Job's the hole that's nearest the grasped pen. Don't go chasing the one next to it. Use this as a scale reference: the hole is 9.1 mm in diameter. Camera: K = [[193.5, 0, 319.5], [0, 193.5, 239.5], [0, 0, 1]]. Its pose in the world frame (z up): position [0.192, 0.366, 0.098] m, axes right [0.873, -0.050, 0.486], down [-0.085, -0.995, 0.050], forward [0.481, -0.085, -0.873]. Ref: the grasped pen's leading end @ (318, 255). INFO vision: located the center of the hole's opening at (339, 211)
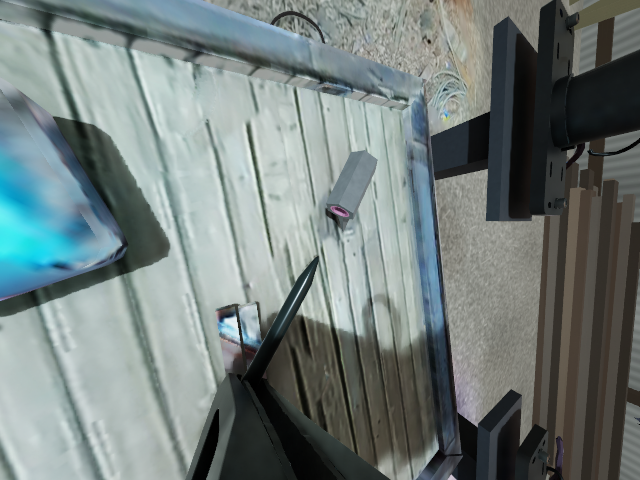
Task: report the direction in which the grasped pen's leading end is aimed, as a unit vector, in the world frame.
[0.54, 0.84, 0.09]
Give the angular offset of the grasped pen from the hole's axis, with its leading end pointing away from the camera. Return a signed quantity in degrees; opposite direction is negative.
-4
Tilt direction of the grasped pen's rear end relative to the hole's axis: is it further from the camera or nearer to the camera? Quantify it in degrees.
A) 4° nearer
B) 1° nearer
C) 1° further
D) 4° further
D
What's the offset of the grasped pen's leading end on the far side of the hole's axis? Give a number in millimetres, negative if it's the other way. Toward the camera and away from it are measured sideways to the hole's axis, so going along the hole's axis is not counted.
-3.1
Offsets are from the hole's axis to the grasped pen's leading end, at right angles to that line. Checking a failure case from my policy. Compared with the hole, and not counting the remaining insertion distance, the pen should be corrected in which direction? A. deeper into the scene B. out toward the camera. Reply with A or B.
A
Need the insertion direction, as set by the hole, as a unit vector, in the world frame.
[0.54, 0.84, 0.00]
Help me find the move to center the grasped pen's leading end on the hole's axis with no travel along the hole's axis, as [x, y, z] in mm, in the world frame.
[1.4, -0.9, -2.6]
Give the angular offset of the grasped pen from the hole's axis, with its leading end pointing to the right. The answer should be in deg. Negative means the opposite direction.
+3
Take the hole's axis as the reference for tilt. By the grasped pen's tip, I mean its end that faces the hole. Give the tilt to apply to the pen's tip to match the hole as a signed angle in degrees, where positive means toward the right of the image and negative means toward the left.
-3°
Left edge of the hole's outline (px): (331, 207)
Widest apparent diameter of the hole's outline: 18 px
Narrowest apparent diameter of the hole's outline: 6 px
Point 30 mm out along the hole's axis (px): (315, 263)
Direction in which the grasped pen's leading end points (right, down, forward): [0.48, -0.87, 0.11]
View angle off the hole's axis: 69°
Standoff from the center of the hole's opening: 26.2 mm
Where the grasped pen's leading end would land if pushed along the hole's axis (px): (340, 209)
